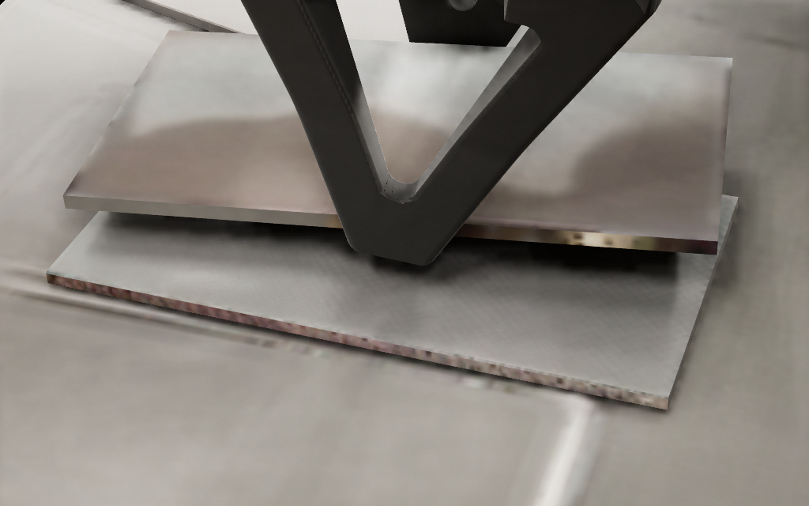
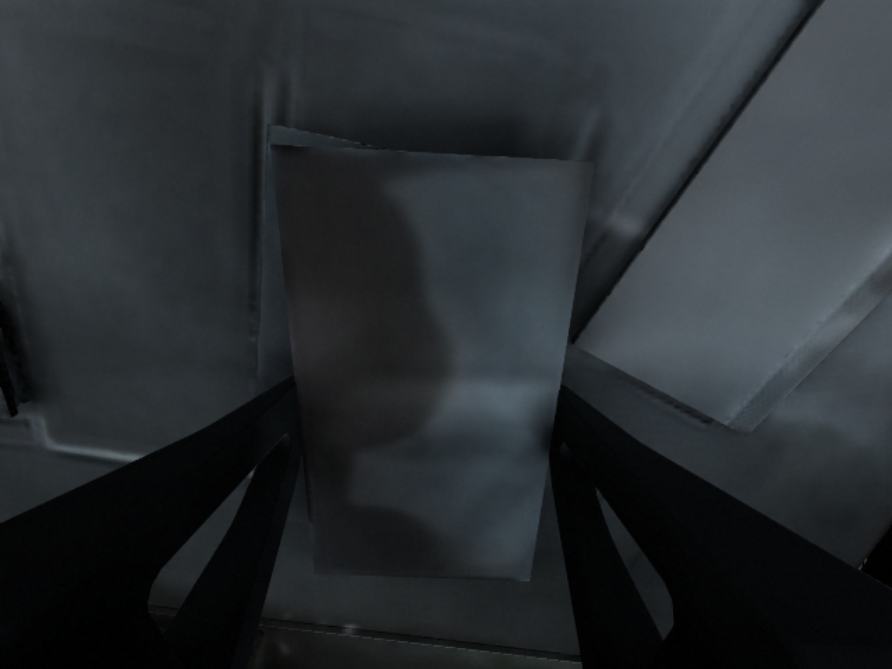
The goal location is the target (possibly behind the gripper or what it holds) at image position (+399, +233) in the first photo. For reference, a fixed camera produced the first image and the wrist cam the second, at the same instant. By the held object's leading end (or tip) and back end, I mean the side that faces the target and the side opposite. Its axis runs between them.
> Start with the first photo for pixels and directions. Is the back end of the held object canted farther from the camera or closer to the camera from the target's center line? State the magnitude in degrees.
0 degrees
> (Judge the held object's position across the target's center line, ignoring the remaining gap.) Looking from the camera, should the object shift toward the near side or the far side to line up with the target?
Near side
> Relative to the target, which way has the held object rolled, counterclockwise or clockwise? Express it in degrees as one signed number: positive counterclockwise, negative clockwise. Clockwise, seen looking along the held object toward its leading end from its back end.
+9
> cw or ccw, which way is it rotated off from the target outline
ccw
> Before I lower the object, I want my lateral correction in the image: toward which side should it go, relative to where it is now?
The left.
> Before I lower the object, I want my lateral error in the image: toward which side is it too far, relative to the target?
The right.
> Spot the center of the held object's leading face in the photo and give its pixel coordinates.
(414, 136)
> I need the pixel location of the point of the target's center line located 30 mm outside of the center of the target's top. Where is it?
(393, 92)
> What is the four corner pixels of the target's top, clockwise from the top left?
(190, 104), (741, 195), (670, 400), (42, 272)
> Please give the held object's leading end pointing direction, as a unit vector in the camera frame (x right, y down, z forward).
[0.04, 0.81, 0.58]
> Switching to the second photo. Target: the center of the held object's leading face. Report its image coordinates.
(428, 403)
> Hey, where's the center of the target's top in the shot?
(371, 377)
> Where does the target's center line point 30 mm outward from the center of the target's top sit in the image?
(349, 447)
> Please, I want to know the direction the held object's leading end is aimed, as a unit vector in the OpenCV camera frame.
[0.00, -0.40, 0.92]
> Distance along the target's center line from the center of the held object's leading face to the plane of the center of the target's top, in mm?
11.3 mm
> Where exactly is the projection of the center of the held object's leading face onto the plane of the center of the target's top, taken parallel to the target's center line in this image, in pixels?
(429, 380)
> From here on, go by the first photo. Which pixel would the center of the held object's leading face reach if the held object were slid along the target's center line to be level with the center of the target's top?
(415, 186)
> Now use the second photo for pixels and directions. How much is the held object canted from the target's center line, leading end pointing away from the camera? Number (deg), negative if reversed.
+1
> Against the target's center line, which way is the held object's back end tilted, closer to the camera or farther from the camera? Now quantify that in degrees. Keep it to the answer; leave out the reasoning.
1 degree closer
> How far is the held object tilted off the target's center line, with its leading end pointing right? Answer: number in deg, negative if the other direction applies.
0
